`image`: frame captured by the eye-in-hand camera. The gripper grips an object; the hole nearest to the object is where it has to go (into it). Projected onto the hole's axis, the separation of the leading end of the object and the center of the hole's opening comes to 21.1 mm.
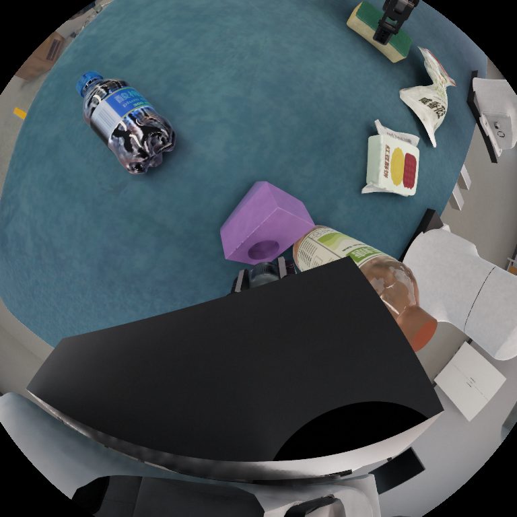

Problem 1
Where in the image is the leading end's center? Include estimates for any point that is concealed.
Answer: (265, 273)
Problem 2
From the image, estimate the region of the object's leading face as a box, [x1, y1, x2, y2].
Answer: [248, 261, 281, 285]
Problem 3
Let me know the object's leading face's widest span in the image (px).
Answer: 33
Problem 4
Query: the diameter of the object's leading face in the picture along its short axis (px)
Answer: 24
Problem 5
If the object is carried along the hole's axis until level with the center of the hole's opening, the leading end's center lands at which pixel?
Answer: (259, 255)
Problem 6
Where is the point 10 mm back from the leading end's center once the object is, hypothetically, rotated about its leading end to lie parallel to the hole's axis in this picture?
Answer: (268, 283)
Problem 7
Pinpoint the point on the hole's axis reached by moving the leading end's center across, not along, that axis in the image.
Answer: (269, 269)
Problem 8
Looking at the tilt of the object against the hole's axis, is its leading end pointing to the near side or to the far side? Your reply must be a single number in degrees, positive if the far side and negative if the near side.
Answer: 21
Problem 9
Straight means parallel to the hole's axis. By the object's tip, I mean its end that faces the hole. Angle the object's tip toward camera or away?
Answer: toward
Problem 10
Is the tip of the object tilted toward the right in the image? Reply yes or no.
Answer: yes
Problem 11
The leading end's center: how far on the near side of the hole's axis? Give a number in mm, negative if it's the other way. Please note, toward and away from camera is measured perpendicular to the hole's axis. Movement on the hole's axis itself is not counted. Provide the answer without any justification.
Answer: -7
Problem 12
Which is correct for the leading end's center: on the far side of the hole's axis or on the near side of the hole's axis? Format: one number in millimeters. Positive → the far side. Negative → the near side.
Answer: 7
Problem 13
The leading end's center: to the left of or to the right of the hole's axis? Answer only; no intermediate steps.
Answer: Left
